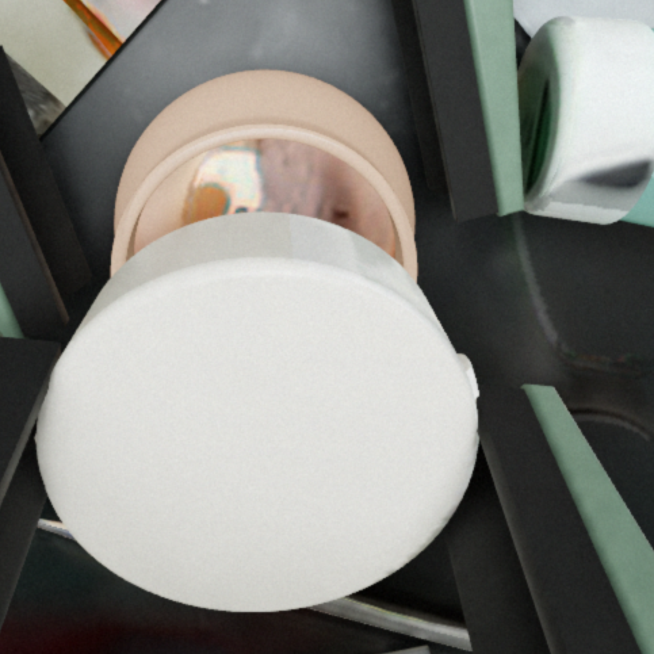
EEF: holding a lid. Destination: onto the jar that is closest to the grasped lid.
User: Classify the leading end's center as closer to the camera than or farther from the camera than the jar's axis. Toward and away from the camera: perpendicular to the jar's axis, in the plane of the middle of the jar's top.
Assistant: Farther

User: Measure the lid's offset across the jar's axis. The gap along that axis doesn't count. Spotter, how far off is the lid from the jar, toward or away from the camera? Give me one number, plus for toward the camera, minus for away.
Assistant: -13.9 mm

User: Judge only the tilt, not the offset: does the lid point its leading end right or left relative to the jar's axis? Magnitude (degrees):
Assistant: 0°

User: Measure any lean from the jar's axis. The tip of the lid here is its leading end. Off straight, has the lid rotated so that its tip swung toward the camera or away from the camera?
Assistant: Toward the camera

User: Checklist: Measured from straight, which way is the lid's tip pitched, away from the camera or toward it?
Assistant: The tip is pitched 9° toward the camera.
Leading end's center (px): [262, 376]
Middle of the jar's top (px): [266, 277]
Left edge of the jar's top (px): [107, 276]
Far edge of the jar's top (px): [264, 418]
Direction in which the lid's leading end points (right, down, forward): [-0.05, -0.36, 0.93]
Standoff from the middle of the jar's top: 6.3 mm
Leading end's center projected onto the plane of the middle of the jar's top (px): [263, 357]
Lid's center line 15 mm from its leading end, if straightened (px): [262, 431]
